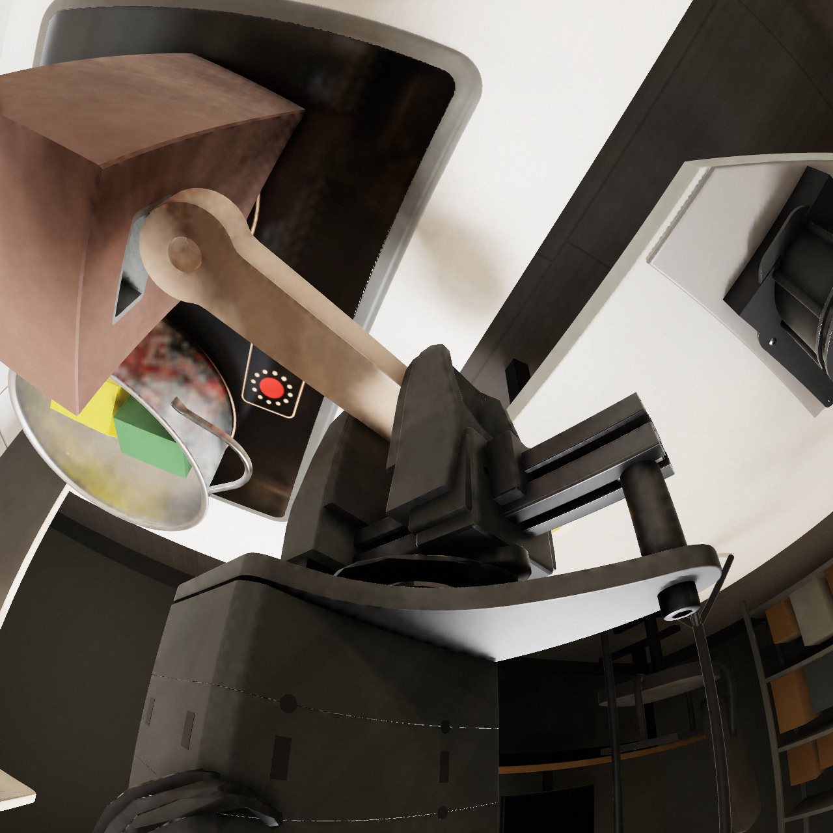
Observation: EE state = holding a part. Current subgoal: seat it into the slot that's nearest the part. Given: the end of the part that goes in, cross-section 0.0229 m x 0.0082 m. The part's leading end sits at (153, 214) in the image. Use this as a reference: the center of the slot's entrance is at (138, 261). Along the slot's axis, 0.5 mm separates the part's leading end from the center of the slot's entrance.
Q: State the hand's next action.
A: Tilt the part's back end 6° up in the image and 10° closer to the camera, pivoting on its leading end. Move the part 9.9 mm down in the image and 7.5 mm farther from the camera. Then push it straight in.

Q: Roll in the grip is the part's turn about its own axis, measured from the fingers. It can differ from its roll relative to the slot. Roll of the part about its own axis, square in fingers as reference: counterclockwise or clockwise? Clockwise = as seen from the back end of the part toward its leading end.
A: counterclockwise

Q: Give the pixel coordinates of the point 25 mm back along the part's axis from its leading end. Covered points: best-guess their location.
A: (244, 285)

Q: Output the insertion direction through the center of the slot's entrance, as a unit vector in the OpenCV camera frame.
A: [-0.80, -0.48, -0.35]

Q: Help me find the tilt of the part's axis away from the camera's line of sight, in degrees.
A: 75

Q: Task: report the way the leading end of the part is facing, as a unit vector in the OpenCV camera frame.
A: [-0.68, -0.53, -0.51]

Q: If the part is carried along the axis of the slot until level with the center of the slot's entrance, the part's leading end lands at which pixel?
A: (151, 213)

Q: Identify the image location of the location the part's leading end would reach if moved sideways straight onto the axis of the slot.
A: (139, 262)

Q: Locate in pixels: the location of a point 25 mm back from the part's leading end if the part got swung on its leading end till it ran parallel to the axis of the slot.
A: (251, 272)
